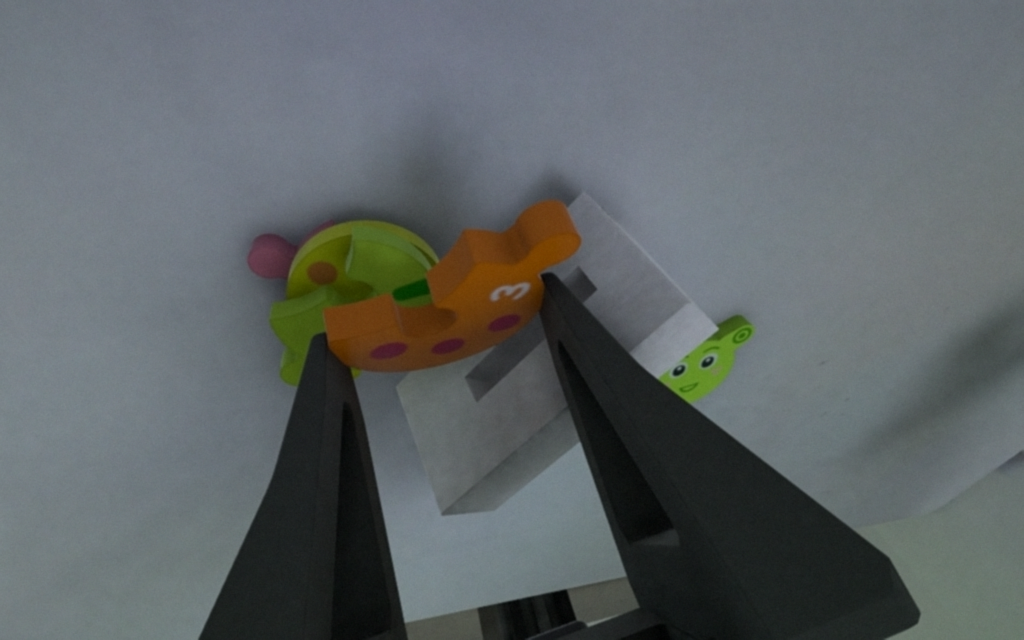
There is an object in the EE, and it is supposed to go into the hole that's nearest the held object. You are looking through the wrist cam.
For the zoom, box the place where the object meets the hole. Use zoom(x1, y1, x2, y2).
zoom(200, 180, 650, 630)
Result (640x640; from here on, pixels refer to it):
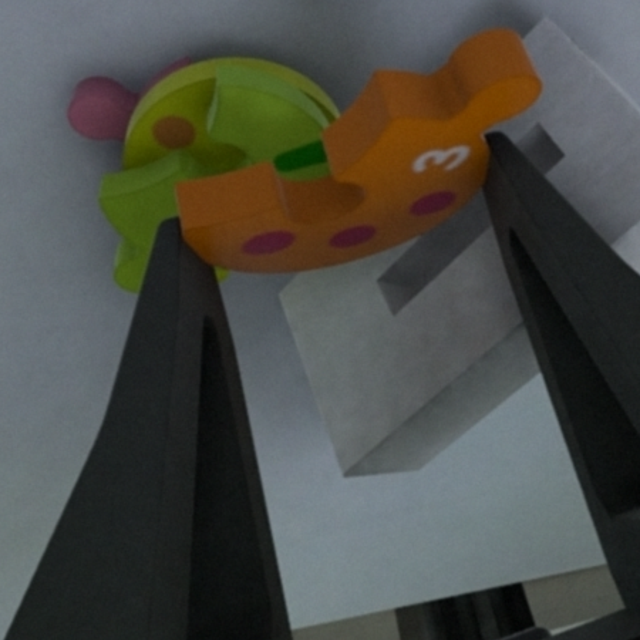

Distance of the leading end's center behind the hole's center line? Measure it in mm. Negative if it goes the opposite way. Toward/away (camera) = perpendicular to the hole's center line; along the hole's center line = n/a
0

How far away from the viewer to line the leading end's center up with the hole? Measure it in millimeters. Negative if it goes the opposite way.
0

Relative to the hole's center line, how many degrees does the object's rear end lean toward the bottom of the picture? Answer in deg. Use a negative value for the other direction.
3

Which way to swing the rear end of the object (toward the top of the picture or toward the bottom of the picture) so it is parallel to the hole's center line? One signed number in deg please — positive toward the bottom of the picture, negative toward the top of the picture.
-3

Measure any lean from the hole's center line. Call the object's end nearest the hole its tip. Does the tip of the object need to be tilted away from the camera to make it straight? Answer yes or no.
no

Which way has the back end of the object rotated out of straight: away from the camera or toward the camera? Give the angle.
Toward the camera, 6°

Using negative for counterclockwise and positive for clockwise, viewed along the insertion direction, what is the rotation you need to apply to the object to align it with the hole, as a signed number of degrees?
-14°

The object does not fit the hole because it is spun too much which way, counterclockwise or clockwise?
clockwise

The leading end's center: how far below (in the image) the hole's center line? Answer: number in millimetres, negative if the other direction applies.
0

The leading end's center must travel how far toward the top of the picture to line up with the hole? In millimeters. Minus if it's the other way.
0
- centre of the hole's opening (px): (463, 223)
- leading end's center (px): (425, 210)

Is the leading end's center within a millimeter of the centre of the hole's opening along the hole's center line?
no
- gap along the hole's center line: 12 mm
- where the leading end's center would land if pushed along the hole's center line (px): (462, 225)
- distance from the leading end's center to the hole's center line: 0 mm
